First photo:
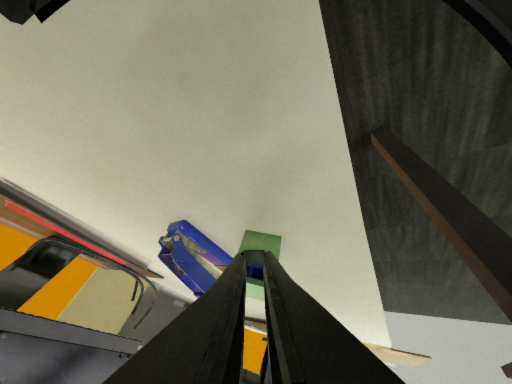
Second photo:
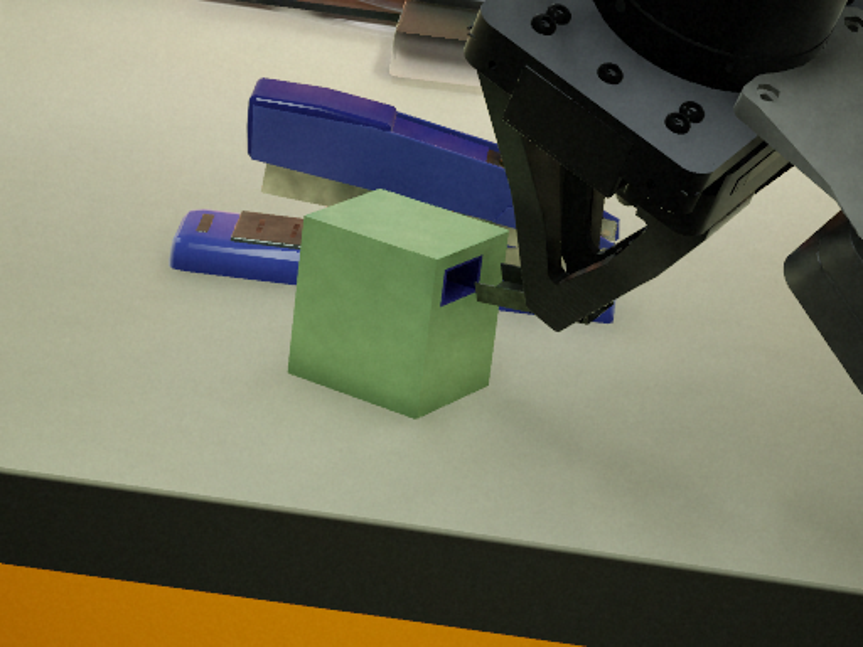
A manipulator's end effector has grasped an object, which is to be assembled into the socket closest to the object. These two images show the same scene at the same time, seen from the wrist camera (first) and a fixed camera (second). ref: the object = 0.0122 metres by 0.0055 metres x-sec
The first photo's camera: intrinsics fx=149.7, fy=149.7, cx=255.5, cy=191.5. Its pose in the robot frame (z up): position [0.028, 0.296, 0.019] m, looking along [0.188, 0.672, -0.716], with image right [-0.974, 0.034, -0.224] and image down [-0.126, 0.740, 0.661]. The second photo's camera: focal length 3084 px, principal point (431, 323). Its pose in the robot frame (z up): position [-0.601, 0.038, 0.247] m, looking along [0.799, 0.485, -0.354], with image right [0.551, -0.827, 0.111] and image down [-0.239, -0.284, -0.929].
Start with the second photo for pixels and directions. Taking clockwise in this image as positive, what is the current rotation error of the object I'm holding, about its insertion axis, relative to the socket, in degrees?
-13°

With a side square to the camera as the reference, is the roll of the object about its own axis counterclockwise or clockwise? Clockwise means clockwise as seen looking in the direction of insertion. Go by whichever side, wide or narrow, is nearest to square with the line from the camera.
Counterclockwise

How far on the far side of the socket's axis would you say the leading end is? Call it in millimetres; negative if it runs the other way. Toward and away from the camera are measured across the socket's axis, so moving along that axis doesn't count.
2.1

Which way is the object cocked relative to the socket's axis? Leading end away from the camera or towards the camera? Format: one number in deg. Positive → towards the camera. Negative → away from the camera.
-6

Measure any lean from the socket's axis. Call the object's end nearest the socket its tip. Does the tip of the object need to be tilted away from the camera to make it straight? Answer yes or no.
no

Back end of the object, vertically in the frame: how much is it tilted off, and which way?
6°, up

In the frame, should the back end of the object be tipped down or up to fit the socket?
down

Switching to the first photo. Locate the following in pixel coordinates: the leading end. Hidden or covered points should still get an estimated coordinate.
(255, 269)

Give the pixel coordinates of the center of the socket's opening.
(259, 272)

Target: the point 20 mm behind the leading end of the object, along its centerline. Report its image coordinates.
(254, 261)

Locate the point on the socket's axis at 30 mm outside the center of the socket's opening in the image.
(258, 254)

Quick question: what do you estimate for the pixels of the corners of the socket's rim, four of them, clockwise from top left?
(250, 264), (269, 268), (268, 280), (247, 276)

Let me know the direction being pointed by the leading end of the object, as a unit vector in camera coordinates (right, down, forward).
[0.01, 0.64, 0.77]

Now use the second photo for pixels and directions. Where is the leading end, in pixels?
(489, 282)

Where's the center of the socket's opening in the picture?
(461, 280)

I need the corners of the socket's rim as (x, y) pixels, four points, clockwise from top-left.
(447, 271), (479, 258), (475, 289), (443, 303)

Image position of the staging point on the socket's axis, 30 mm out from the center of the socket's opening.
(560, 313)

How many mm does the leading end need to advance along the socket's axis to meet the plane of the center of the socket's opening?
6.7 mm

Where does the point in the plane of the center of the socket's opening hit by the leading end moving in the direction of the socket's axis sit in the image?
(467, 275)

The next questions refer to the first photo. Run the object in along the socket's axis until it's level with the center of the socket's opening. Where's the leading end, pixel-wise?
(255, 272)
